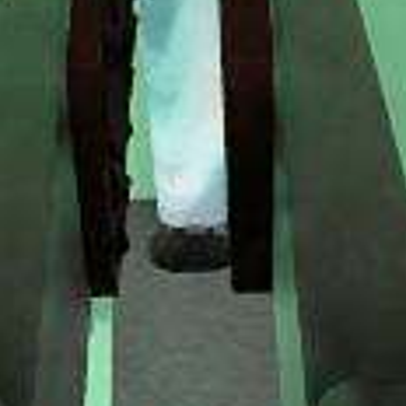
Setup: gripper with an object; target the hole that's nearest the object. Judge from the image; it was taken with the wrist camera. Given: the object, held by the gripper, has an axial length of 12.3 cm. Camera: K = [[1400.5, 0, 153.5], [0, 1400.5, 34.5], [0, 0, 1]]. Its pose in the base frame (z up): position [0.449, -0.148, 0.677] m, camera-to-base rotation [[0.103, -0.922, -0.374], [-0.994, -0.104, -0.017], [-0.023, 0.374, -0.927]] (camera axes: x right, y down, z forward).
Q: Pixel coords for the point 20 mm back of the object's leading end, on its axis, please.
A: [189, 126]

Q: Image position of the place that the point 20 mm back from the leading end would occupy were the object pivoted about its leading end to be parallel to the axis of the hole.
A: [188, 126]

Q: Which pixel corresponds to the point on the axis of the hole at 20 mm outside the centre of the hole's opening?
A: [187, 164]

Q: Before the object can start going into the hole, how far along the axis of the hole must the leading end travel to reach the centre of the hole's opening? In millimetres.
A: 4.0 mm

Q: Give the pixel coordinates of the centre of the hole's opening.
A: [193, 247]

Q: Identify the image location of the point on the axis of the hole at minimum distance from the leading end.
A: [192, 232]

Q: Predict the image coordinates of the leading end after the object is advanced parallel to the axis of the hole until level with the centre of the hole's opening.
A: [195, 229]

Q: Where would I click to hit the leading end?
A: [194, 213]

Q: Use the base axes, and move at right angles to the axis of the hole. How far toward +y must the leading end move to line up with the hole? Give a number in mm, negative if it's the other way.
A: 0.1

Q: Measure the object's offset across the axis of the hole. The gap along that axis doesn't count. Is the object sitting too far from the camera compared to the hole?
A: Yes

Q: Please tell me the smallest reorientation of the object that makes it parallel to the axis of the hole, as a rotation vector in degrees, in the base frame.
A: [0, 0, 0]

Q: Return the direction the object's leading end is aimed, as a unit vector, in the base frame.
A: [-0.85, -0.13, -0.52]

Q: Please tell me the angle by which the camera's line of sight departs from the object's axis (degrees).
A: 30

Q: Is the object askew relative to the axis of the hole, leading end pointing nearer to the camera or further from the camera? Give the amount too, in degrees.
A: 0°

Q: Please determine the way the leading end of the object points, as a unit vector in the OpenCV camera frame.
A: [0.05, 0.60, 0.80]

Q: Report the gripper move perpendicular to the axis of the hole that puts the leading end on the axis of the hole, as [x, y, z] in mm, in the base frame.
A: [-1.4, 0.1, 2.3]

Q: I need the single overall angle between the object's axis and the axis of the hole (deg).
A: 1
